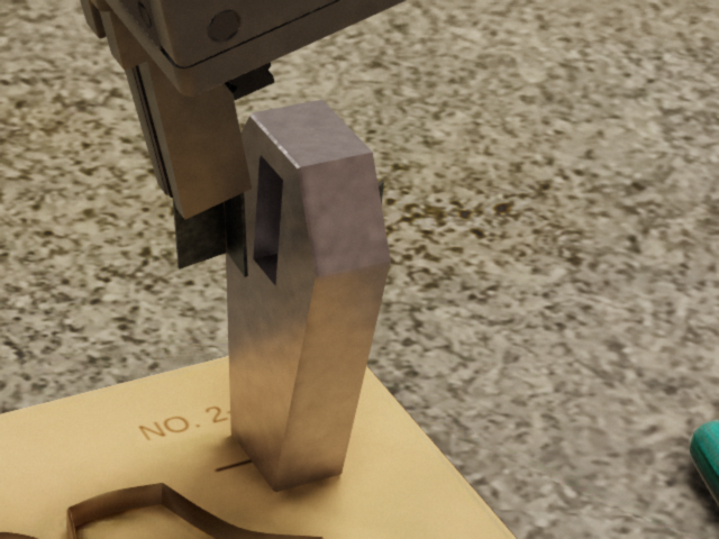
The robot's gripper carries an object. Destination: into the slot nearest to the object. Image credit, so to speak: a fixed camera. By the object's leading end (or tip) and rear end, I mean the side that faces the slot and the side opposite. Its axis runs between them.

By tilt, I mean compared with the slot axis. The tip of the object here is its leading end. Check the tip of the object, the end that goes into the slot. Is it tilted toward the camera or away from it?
Toward the camera
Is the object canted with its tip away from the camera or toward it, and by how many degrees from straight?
Tip toward the camera, 5°
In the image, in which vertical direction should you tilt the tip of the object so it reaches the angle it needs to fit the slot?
Down
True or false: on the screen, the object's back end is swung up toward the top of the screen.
False
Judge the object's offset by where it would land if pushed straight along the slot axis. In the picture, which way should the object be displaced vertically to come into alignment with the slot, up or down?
Down
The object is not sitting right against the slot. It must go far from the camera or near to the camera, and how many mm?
Far from the camera, by 1 mm.
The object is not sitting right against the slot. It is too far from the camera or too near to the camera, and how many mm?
Too near to the camera, by 1 mm.
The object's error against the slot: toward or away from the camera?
Toward
